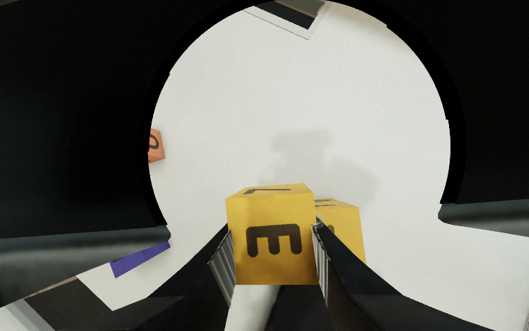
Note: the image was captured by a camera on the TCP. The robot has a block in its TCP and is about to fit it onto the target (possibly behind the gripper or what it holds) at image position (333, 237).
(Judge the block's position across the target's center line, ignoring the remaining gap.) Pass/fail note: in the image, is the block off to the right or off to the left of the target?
Off to the left
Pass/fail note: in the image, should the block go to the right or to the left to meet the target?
To the right
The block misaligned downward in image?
No
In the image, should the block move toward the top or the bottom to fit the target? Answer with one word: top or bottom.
bottom
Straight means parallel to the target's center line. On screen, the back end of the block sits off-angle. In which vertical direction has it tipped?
Down
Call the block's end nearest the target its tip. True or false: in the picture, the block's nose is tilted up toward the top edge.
True
